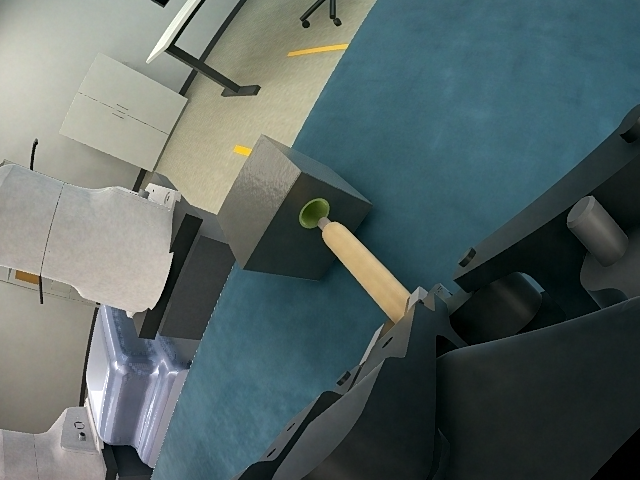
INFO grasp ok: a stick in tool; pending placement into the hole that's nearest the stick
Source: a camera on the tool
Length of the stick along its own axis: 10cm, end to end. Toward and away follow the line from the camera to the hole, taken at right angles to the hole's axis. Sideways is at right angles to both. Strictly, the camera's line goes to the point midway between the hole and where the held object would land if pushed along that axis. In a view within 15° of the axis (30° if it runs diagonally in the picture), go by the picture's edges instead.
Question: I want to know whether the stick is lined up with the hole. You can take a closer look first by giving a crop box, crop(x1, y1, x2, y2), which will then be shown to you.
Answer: crop(290, 170, 390, 270)
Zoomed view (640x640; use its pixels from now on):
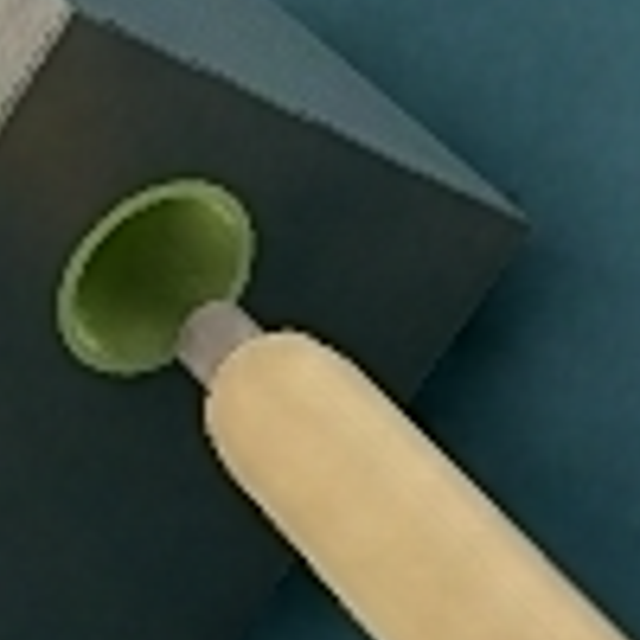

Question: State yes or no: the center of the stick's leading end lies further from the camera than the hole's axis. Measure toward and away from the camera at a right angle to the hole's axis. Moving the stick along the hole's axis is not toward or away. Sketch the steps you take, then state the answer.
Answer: Leading end at (203,325), hole at (158,280)
Gap along the axis ≈ 4.6 mm
Pushed straight in, it lands at (174,293)
Its miss has a component of 21.0 px further from the camera
Scale that way ≈ 8.62 px/mm
Offset = 21.0 / 8.62 = 2.4 mm
Answer: Yes

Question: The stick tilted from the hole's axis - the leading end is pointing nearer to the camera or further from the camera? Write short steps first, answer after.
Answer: Leading end at (203,325)
30 mm back along its center line: (429,570)
If it were straight, that would be at (416,562)
The difference has a component of 15.4 px further from the camera
At about 7.73 px/mm, that's 15.4 / 7.73 = 2.0 mm
Its tail end leans asin(2.0 / 30) = 4° that way, so its leading end points nearer to the camera
Answer: Nearer
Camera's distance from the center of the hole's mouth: 16.0 cm
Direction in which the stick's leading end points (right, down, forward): [-0.53, -0.61, 0.59]
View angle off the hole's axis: 46°
